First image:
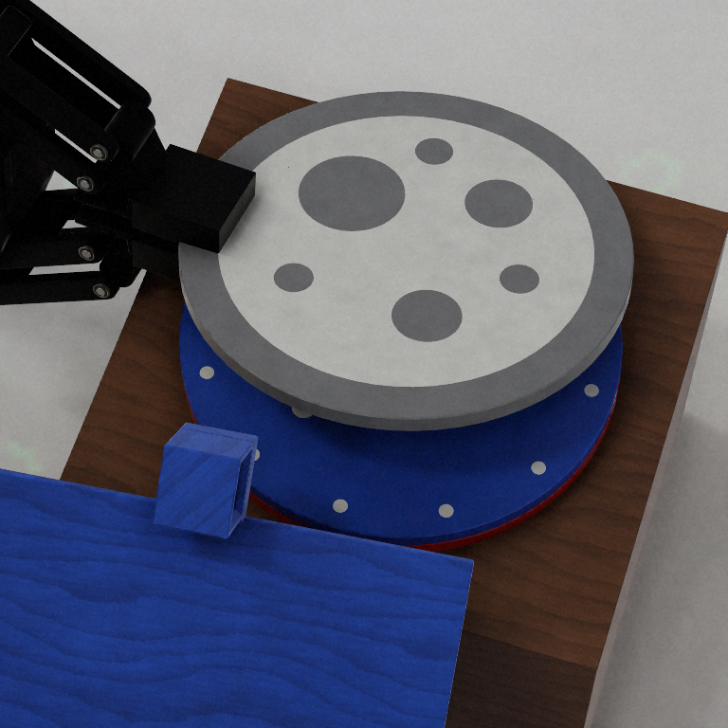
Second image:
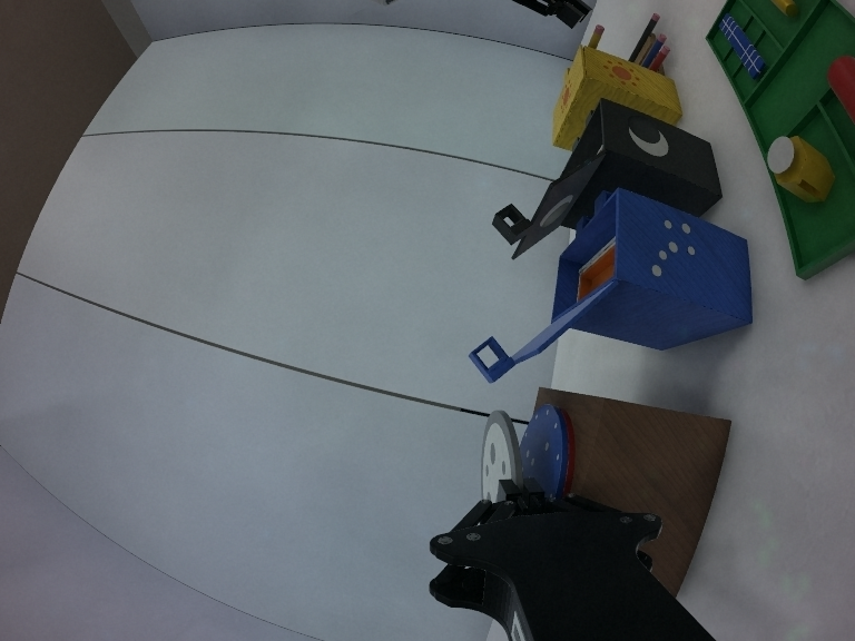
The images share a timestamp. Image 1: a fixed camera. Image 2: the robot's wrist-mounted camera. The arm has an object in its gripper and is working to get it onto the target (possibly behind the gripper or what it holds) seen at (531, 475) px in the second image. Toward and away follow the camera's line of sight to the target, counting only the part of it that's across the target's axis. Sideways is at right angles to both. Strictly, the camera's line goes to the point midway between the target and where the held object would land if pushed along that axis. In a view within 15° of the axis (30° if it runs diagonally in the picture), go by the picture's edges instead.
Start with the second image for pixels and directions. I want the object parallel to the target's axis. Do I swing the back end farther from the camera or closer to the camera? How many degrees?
1° farther

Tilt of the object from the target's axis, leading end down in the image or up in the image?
Up

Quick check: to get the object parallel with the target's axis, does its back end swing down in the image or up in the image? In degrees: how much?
13° up
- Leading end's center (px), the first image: [405, 258]
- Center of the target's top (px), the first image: [401, 336]
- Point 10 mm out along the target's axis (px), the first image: [402, 312]
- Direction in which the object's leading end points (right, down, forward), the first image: [-0.01, 0.66, 0.75]
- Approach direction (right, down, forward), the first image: [-0.01, 0.48, 0.88]
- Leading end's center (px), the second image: [501, 483]
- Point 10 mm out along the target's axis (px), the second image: [516, 473]
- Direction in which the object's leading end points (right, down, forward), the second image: [1.00, 0.02, 0.05]
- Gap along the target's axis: 18.0 mm
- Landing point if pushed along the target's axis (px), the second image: [529, 488]
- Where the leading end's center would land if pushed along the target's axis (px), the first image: [403, 303]

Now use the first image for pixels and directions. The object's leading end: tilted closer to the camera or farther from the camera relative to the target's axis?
Closer

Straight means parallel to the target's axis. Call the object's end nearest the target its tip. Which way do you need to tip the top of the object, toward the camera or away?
toward

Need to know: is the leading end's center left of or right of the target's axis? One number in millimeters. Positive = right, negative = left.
0.2
